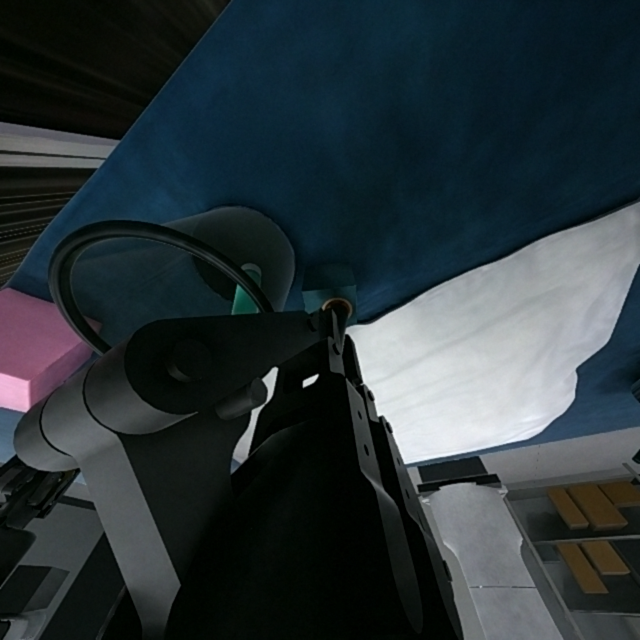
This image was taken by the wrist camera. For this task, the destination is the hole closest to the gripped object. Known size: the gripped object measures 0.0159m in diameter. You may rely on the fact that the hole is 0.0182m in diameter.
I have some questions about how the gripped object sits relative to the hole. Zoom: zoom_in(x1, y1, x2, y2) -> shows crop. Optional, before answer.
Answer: zoom_in(290, 260, 390, 360)
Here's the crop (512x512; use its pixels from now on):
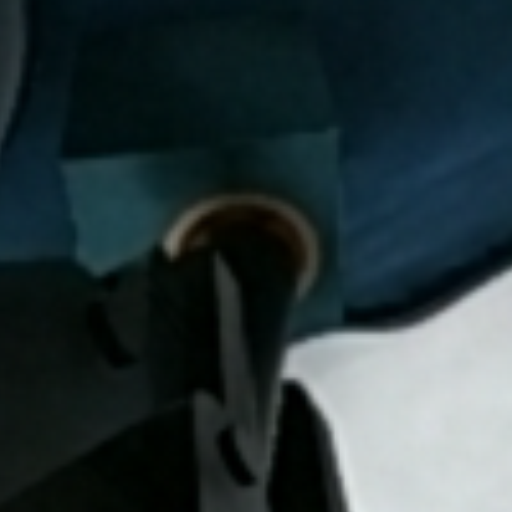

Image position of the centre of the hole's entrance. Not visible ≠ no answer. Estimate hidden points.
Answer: (240, 260)

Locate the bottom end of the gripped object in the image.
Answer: (242, 269)

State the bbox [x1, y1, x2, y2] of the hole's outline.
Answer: [174, 204, 306, 313]

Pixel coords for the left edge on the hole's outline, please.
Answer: (175, 267)

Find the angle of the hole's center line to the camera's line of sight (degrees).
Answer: 34°

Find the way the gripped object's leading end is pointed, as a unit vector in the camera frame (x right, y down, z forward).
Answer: [0.19, -0.58, 0.79]

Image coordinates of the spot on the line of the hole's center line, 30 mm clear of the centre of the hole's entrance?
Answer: (254, 406)

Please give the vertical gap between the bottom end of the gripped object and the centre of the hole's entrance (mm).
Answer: 1.5 mm

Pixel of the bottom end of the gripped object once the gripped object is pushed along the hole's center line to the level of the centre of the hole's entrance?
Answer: (241, 263)

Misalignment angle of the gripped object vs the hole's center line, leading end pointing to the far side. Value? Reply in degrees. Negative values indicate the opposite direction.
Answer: 1

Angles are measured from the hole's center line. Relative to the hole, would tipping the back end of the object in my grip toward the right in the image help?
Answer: Yes

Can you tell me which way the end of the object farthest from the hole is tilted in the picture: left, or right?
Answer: Left
